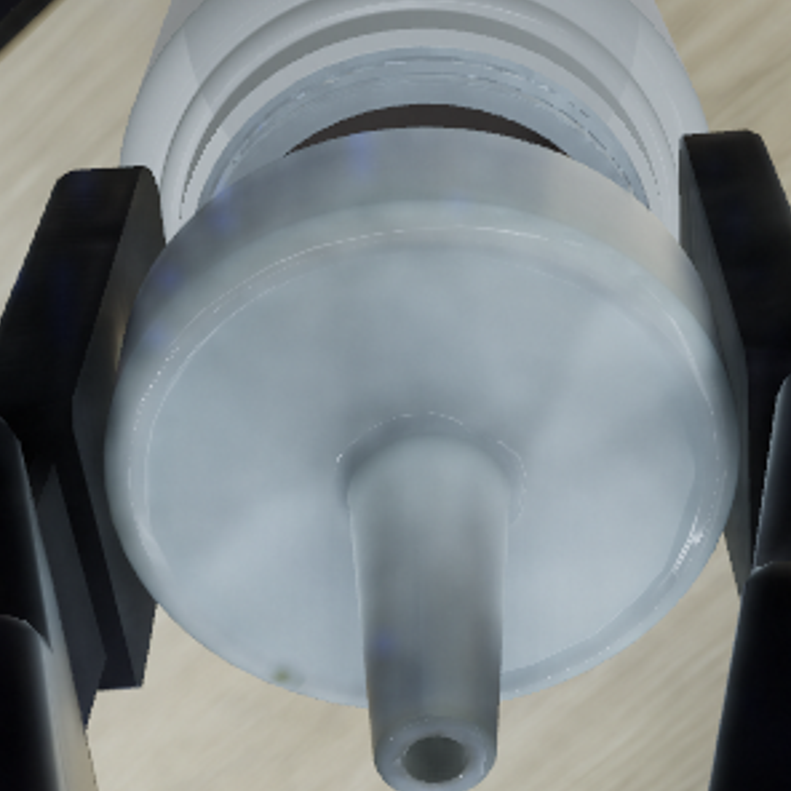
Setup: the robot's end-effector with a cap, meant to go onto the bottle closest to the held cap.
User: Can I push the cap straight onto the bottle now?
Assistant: Not yet. Swing the cap's rear end 4.9 degrees towards the camera, pivoting on its leading end. Then guide it straight on.
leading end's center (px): (427, 390)
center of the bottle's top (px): (428, 294)
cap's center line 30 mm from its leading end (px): (434, 710)
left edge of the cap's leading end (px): (122, 404)
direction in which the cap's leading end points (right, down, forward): [-0.12, -0.52, 0.85]
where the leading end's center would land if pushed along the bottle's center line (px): (423, 296)
